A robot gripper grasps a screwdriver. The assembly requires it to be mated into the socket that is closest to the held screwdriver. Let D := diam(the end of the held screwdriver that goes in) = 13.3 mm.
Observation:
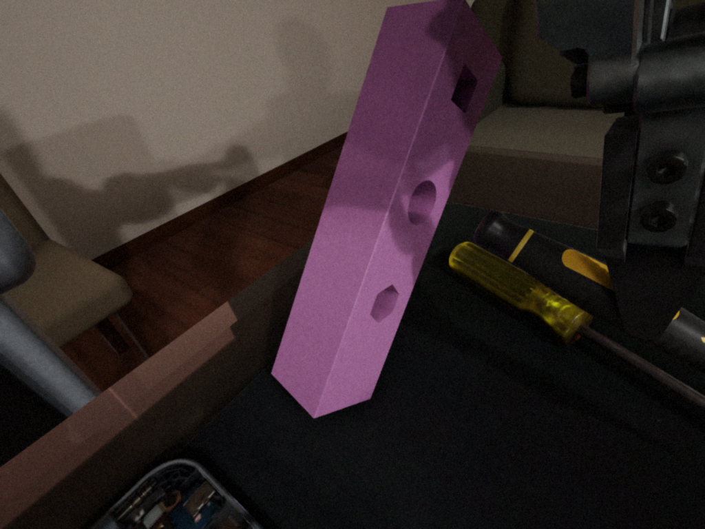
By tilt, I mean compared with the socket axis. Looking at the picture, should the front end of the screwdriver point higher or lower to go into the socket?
lower
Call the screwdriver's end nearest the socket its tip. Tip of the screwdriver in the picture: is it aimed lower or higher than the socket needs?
higher
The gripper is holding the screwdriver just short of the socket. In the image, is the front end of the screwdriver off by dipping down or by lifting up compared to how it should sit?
up
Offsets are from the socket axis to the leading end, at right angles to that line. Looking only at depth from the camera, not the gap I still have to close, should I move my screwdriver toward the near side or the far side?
Toward the far side.
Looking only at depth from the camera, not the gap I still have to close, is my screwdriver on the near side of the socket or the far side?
It's on the near side.
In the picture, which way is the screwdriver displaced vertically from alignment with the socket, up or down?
Down
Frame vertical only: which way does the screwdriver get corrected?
Toward the top
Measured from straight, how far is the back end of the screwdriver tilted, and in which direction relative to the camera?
16°, away from the camera
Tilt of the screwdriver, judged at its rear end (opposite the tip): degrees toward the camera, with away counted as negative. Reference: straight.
-16°
